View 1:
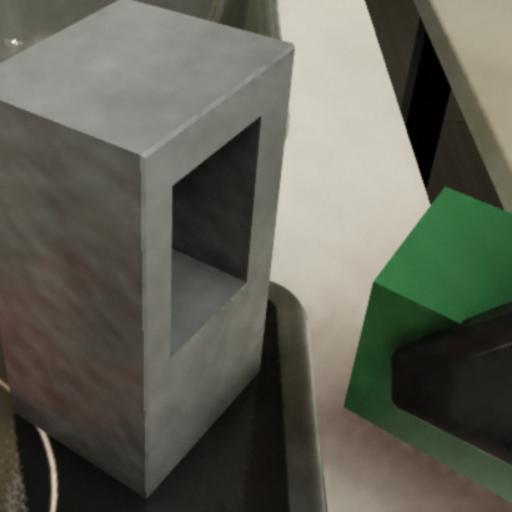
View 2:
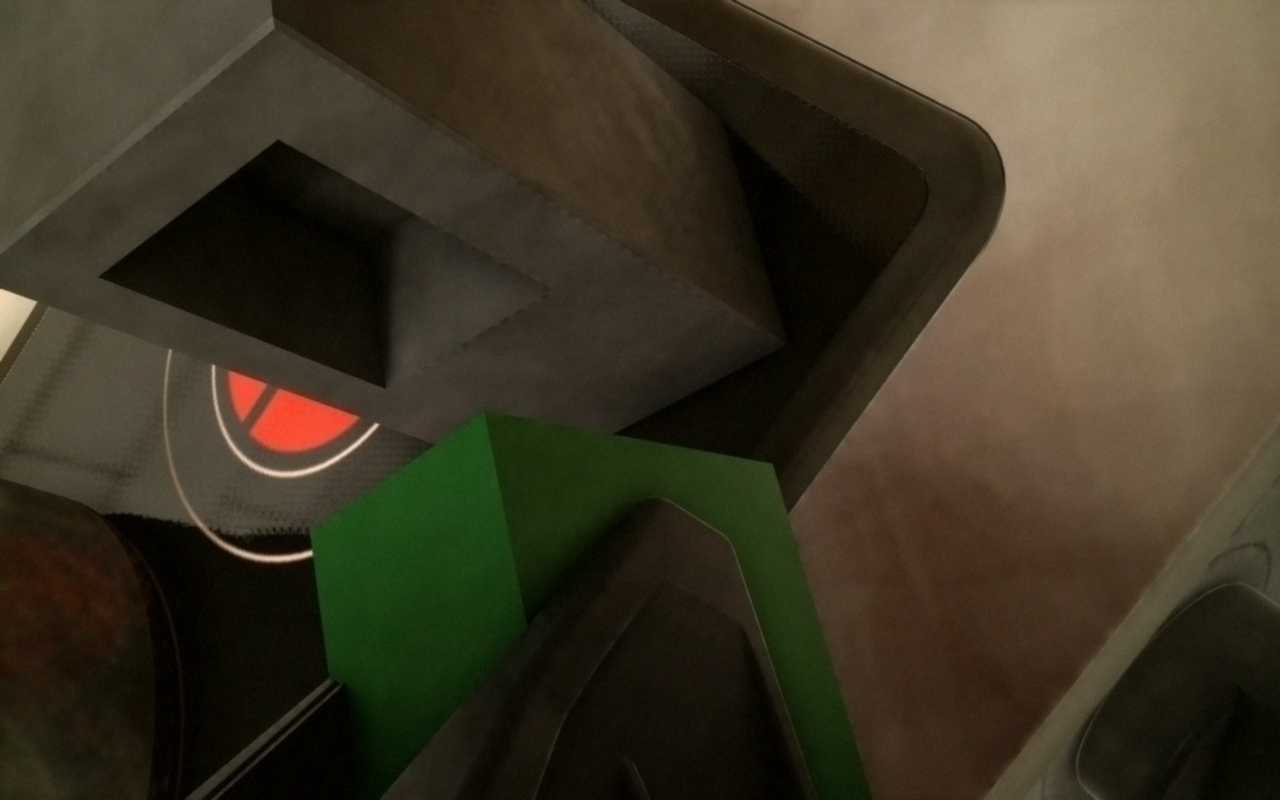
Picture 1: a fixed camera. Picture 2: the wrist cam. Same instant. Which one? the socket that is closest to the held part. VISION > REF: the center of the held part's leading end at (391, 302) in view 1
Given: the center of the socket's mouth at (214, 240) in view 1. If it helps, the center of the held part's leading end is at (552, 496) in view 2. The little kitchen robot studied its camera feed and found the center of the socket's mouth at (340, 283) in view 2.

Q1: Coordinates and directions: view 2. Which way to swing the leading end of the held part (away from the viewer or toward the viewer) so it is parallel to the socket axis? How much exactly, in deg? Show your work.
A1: If it were straight, the held part would be seen about 66° from end-on
It's seen about 70° from end-on
Its tail end leans 70 - 66 = 4° away from the viewer, so its leading end points toward the viewer
Answer: Away, 4°
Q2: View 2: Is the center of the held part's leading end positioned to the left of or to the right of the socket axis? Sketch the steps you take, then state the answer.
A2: Leading end at (552, 496), socket at (340, 283)
Gap along the axis ≈ 29.4 mm
Pushed straight in, it lands at (509, 254)
Its miss has a component of 171.4 px to the right
Scale that way ≈ 9.3 px/mm
Offset = 171.4 / 9.3 = 18.4 mm
Answer: Right
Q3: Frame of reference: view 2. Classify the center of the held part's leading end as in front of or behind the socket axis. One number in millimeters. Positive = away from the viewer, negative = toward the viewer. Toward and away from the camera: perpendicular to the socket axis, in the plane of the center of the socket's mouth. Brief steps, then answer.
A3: View 2: leading end at (552, 496), socket at (340, 283)
View 1: leading end at (391, 302), socket at (214, 240)
Let g be the gap along the axis, d the offset away from view 2's camera, and s the offset to the right in view 2
s ≈ 18.4 mm
In view 2 it looks 22.4 mm out along the axis: 0.82 g + 0.57 d - 0.04 s = 22.4
In view 1 it looks -2.5 mm across the axis (down is positive): 1.0 d - 0.04 s = -2.5
Solving: g = 29.4 mm, d = -1.8 mm
Answer: -1.8
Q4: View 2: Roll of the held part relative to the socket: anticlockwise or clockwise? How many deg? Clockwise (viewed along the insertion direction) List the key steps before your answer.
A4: Across its leading end, its midline runs from (470, 546) to (645, 440)
Matched to the socket, that would run from (455, 544) to (659, 443)
So it's rolled about 9° anticlockwise
Answer: Anticlockwise, 9°
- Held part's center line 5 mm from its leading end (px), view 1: (417, 315)
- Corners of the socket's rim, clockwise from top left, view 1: (172, 185), (261, 115), (246, 282), (170, 358)
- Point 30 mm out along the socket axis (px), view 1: (366, 306)
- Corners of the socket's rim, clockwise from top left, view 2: (97, 277), (278, 139), (553, 289), (386, 389)
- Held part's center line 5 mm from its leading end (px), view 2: (563, 543)
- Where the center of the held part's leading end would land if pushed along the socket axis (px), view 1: (253, 244)
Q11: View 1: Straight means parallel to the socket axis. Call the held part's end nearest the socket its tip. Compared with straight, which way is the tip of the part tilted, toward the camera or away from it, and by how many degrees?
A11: Toward the camera, 2°
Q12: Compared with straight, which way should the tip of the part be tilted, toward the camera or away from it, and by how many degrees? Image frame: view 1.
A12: Away from the camera, 2°
